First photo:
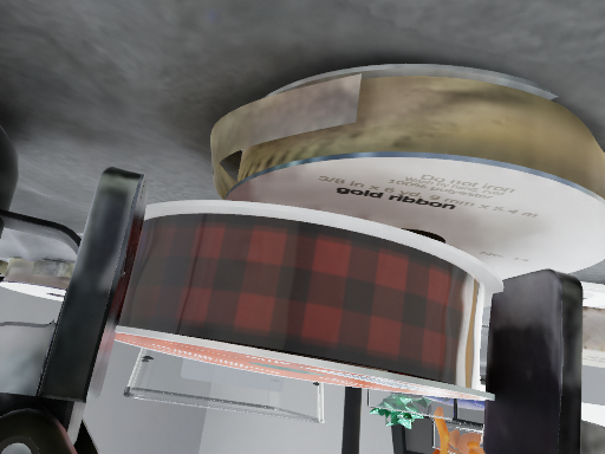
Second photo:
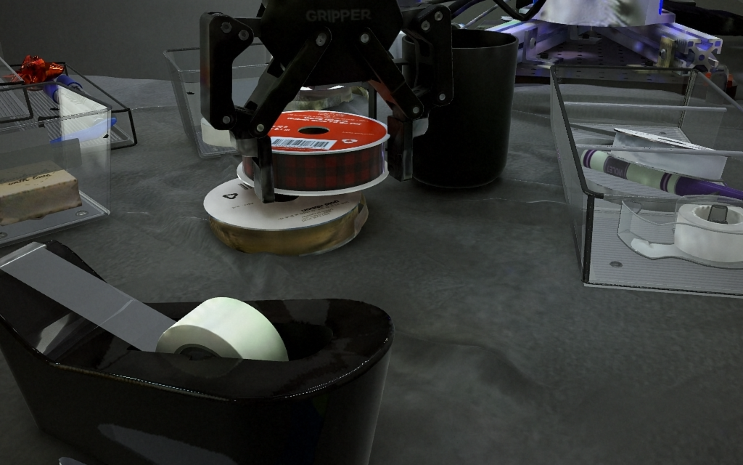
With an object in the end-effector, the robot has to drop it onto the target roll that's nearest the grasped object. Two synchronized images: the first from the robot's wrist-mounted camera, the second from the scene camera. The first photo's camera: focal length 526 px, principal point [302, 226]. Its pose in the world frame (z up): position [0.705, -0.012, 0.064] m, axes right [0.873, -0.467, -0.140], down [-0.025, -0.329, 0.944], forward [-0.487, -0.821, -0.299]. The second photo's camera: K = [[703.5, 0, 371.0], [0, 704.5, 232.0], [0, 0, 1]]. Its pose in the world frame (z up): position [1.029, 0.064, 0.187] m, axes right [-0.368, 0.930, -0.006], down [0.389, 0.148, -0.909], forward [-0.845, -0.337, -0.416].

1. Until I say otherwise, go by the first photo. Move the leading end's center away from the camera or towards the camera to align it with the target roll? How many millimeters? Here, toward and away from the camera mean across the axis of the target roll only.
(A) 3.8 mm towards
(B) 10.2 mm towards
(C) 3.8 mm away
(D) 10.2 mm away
A
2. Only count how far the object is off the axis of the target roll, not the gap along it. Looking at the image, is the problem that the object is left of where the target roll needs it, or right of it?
It's left of it.
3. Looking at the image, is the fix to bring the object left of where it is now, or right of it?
The fix is to bring it right.
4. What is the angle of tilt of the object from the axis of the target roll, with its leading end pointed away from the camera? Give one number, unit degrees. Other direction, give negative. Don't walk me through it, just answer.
0.1
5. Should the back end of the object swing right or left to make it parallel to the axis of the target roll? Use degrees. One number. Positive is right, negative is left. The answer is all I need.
1.2
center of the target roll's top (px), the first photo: [353, 233]
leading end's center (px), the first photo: [304, 270]
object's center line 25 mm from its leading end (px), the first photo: [288, 365]
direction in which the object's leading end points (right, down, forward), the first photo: [0.16, -0.94, 0.30]
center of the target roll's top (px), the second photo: [303, 190]
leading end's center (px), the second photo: [314, 168]
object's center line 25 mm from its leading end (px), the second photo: [313, 131]
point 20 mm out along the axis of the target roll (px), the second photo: [302, 160]
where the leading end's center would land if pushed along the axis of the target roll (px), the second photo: [314, 184]
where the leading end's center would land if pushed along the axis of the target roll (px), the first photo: [309, 232]
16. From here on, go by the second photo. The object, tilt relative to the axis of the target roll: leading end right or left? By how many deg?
left, 1.1°
